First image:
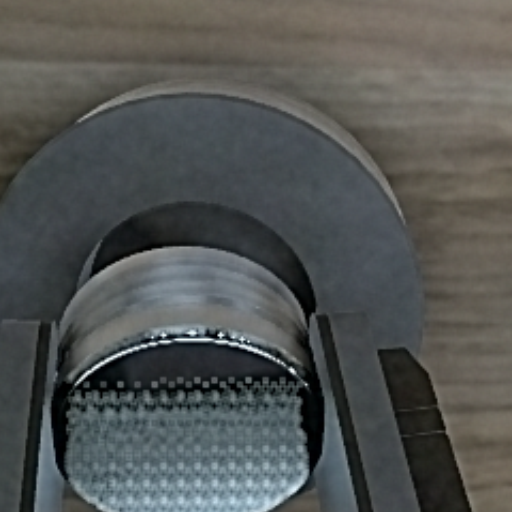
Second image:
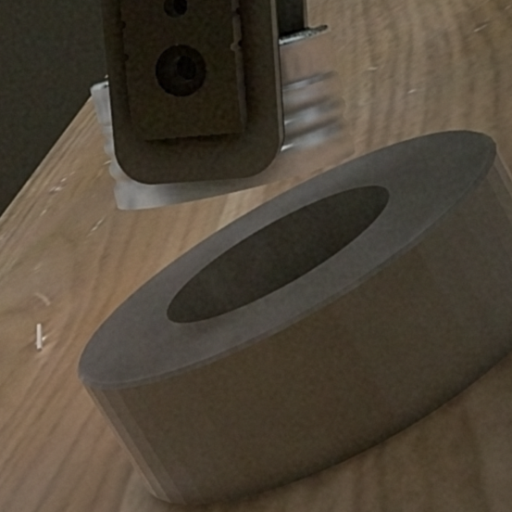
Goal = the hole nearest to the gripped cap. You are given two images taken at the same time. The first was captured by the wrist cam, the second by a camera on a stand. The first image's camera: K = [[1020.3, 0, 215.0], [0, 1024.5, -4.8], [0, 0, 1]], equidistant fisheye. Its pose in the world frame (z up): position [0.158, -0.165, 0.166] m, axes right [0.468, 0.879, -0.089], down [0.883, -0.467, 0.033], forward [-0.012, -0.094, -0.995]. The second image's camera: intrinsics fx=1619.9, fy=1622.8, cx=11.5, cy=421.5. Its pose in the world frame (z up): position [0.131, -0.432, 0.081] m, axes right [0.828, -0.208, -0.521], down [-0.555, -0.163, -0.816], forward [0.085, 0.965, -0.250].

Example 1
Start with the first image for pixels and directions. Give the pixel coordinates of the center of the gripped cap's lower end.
[183, 352]

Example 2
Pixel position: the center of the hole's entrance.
[194, 319]

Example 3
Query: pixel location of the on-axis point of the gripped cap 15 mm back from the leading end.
[187, 423]

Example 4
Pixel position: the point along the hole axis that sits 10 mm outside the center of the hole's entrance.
[186, 343]

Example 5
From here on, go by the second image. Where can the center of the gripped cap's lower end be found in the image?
[234, 179]

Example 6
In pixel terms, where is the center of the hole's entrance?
[275, 253]

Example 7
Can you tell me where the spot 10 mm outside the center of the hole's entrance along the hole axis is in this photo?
[242, 196]

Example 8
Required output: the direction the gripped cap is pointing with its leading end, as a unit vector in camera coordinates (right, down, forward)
[0.24, 0.95, 0.21]

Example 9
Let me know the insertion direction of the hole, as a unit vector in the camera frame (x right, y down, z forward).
[0.52, 0.82, 0.25]

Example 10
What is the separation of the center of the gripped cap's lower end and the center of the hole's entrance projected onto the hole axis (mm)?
12.8 mm

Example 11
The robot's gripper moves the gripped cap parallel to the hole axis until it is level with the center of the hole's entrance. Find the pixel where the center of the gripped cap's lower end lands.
[276, 252]

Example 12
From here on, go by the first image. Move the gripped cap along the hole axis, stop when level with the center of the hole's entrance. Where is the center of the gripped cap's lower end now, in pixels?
[193, 321]

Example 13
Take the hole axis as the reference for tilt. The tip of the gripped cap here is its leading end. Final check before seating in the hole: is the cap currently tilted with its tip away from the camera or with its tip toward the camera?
It is tilted with its tip 13° toward the camera.

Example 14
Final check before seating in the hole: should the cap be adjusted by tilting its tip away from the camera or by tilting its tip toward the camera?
It should be adjusted by tilting its tip 13° away from the camera.

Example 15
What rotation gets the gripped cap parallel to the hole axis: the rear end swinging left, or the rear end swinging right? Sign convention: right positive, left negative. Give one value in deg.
-13

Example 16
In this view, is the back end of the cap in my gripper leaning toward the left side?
No

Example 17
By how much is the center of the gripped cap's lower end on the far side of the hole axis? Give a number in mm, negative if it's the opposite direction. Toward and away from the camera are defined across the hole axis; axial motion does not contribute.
0.3

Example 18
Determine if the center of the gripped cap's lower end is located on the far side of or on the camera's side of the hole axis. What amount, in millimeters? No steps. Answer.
Far side, 0.3 mm
